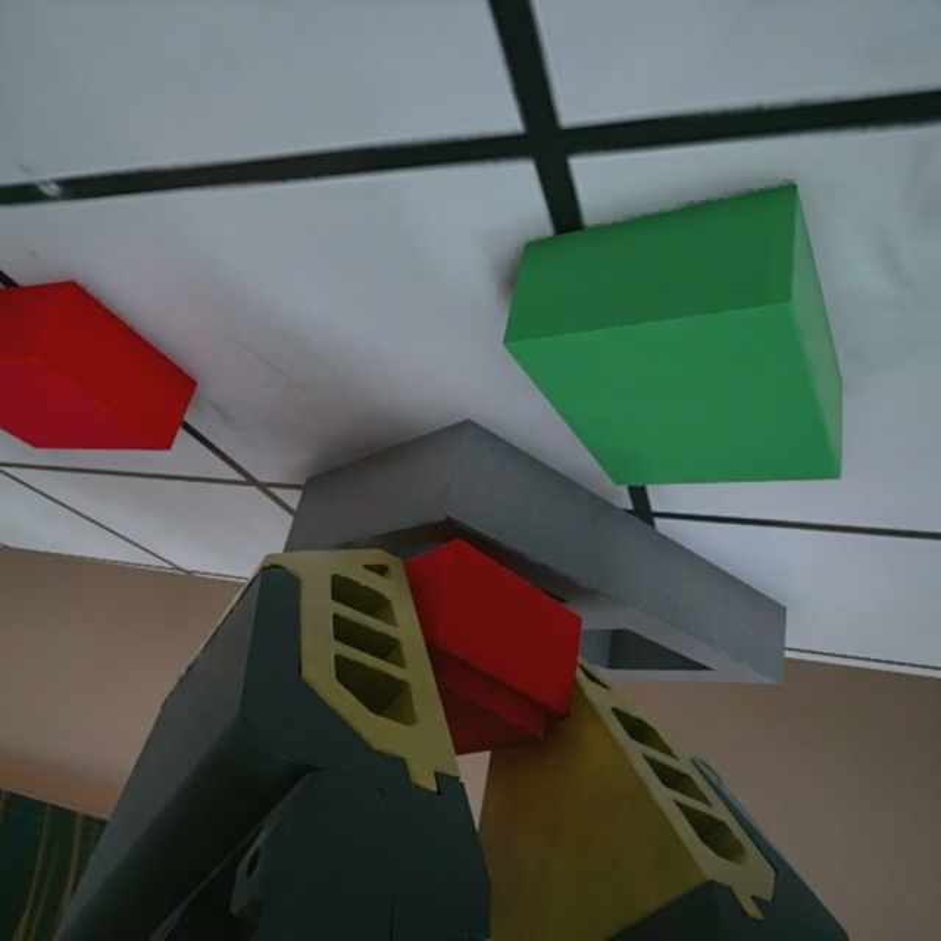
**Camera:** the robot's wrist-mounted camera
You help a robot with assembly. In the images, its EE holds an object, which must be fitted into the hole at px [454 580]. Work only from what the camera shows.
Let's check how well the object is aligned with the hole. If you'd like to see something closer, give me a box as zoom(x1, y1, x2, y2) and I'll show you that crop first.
zoom(290, 340, 780, 830)
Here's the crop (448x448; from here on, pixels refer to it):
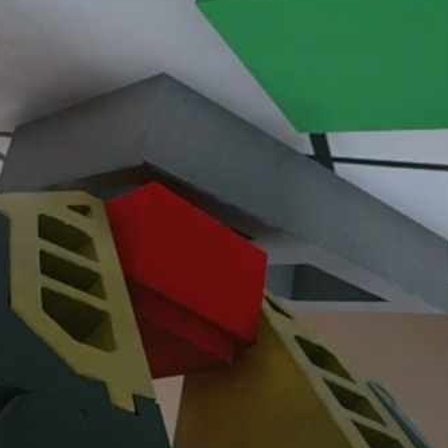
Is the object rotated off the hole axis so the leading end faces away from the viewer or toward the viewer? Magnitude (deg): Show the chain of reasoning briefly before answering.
If it were straight, the object would be seen about 76° from end-on
It's seen about 63° from end-on
Its tail end leans 76 - 63 = 13° toward the viewer, so its leading end points away from the viewer
=> 13 degrees away
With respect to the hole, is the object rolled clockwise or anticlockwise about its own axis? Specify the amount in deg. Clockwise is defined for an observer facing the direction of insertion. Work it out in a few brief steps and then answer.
Across its leading end, its midline runs from (103, 203) to (214, 269)
Matched to the hole, that would run from (104, 202) to (213, 270)
So it's rolled about 2° anticlockwise
=> 2 degrees anticlockwise
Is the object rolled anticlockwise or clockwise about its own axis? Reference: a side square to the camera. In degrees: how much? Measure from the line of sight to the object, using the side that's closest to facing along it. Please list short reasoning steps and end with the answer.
Across its leading end, its midline runs from (103, 203) to (214, 269)
Square to the camera, that would run from (88, 221) to (236, 254)
So it's rolled about 36° clockwise
=> 36 degrees clockwise
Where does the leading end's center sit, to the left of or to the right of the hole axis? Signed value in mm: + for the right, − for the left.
+3.4
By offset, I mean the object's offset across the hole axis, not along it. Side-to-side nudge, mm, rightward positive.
-3.4 mm
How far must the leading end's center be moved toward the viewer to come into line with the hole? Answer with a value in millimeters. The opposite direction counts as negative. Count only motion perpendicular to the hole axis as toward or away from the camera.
-22.2
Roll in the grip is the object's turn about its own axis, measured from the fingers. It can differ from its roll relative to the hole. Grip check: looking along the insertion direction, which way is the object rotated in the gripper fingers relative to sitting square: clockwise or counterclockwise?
Clockwise
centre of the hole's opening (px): (150, 219)
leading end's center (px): (161, 238)
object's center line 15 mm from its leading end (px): (147, 305)
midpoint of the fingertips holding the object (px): (152, 249)
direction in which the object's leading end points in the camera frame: [0.19, -0.78, 0.59]
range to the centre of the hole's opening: 17.3 cm
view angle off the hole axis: 75 degrees
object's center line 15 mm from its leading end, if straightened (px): (146, 310)
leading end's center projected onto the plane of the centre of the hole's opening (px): (170, 196)
